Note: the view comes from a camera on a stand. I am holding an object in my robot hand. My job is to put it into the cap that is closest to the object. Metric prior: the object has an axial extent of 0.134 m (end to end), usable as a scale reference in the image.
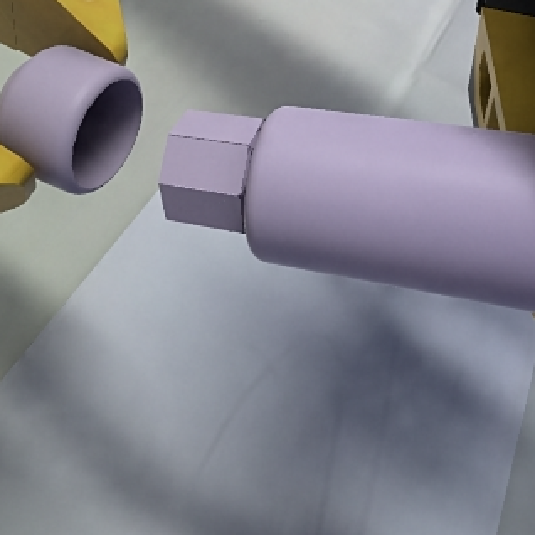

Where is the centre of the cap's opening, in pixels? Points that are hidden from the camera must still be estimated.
(109, 134)
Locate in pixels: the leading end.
(185, 167)
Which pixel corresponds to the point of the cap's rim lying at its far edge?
(133, 144)
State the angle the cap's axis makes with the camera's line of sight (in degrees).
62
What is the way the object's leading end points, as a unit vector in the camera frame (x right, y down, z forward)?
[-0.96, -0.13, 0.25]
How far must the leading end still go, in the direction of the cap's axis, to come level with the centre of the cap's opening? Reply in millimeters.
15.5 mm
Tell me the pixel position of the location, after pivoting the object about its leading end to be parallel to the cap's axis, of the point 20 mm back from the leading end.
(314, 220)
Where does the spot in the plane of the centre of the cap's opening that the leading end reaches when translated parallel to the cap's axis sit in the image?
(94, 129)
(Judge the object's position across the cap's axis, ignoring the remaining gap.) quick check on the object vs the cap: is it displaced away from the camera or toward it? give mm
toward the camera, 4.8 mm
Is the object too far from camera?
No
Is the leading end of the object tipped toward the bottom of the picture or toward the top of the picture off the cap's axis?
Down
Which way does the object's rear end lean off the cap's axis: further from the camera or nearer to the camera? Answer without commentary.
Nearer
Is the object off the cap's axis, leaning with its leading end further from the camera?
Yes
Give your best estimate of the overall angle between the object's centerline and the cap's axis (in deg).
14
